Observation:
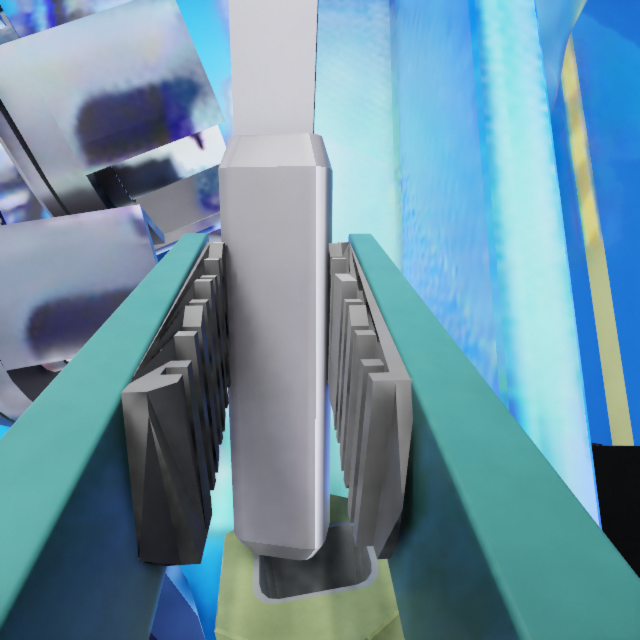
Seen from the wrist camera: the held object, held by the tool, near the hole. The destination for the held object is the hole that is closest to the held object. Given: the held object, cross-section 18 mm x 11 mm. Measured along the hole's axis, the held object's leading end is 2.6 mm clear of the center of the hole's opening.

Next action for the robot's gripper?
Tilt the held object's rear end 6 degrees to the left and 4 degrees toward the viewer, pivoting on its leading end. Twist it 17 degrees anticlockwise, as seen from its rear end. Shift the held object 0.6 cm to the right and 0.3 cm toward the viewer. Then slide it straight in.
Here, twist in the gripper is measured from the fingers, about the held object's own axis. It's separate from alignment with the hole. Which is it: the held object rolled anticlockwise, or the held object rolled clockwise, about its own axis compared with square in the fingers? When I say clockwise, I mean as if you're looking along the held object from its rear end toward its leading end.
Clockwise
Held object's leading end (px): x=283, y=542
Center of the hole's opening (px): x=313, y=558
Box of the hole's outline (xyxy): [258, 522, 376, 602]
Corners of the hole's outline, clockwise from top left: x=259, y=539, x=359, y=522, x=376, y=580, x=258, y=602
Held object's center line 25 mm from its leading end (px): x=281, y=428
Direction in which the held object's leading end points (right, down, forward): [0.00, 0.97, 0.23]
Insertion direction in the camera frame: [0.09, 0.95, 0.31]
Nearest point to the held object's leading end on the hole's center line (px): x=312, y=548
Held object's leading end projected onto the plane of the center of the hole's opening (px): x=284, y=552
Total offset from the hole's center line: 0.6 cm
